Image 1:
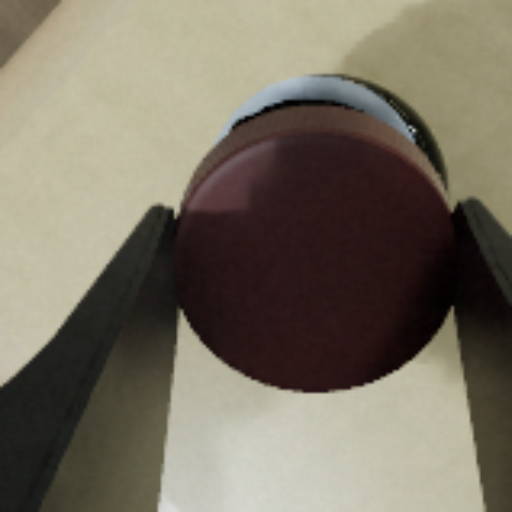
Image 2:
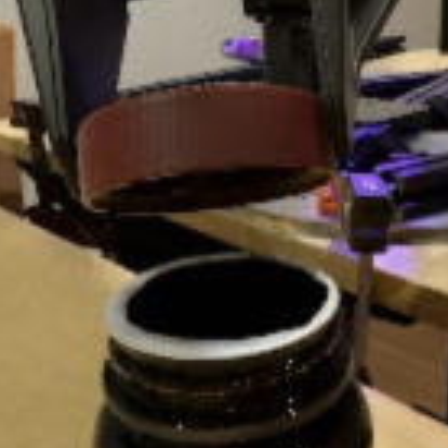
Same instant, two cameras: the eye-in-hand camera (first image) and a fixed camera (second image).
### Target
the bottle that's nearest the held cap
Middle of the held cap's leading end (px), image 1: (314, 237)
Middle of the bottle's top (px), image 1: (311, 183)
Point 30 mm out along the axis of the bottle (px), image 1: (287, 163)
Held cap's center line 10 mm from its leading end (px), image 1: (314, 266)
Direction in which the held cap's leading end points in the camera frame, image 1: [0.05, -0.36, 0.93]
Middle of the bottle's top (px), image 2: (222, 295)
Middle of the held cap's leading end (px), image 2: (212, 193)
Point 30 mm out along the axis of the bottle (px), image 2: (206, 99)
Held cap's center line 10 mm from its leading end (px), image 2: (205, 131)
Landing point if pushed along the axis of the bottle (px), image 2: (219, 271)
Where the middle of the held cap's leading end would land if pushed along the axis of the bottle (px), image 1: (322, 240)
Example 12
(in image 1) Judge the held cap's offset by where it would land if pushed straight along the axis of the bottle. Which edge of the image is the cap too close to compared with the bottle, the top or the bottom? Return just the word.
bottom
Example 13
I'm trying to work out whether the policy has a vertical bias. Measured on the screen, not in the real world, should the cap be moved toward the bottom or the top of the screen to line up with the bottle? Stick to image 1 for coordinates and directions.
Top
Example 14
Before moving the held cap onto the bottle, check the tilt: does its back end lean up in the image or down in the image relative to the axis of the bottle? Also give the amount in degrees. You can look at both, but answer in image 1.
Down, 25°
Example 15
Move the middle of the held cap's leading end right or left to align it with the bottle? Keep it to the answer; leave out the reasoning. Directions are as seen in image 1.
Left
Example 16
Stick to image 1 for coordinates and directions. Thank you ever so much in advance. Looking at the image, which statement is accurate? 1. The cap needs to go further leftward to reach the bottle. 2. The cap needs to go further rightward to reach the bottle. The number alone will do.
1
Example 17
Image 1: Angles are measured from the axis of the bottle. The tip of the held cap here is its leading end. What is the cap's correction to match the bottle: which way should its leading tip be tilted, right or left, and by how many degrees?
Right, 6 degrees
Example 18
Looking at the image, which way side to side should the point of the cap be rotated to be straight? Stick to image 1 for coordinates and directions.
Right
